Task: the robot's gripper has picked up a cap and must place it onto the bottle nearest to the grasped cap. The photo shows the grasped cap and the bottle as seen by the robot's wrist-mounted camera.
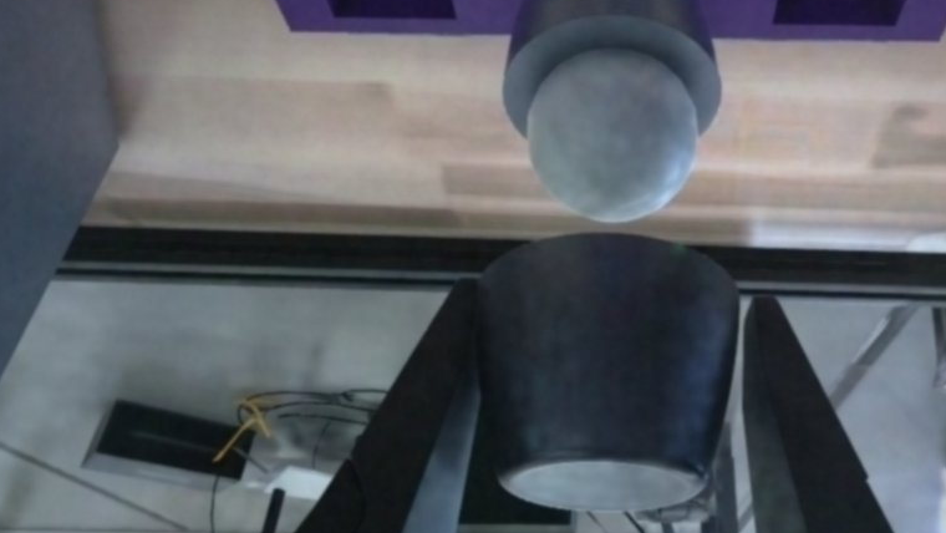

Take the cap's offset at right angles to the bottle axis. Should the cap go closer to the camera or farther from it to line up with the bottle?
Closer
